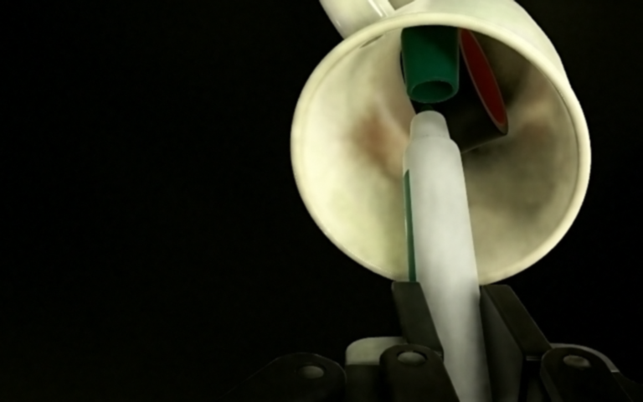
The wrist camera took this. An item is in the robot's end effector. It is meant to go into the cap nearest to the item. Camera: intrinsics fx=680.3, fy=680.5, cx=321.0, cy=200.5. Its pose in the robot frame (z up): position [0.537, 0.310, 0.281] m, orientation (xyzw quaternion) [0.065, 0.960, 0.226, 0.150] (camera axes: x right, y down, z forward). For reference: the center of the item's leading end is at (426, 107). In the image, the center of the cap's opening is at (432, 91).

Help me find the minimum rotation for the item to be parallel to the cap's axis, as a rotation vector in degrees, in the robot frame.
[-19, 4, -5]

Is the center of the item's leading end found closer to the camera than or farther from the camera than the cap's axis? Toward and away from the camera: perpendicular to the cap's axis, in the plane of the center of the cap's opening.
Farther

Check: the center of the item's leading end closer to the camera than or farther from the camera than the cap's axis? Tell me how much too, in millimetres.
4 mm farther

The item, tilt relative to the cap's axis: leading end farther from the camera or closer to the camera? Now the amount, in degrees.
19° farther

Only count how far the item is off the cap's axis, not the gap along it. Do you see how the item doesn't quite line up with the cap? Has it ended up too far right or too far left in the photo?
It's ended up too far left.

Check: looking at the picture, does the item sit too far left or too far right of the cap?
Too far left

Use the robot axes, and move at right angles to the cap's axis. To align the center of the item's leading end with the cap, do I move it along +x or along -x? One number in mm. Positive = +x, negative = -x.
-3
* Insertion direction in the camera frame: [0.04, -0.94, 0.35]
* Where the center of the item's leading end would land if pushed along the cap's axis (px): (426, 97)
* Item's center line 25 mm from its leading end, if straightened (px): (428, 178)
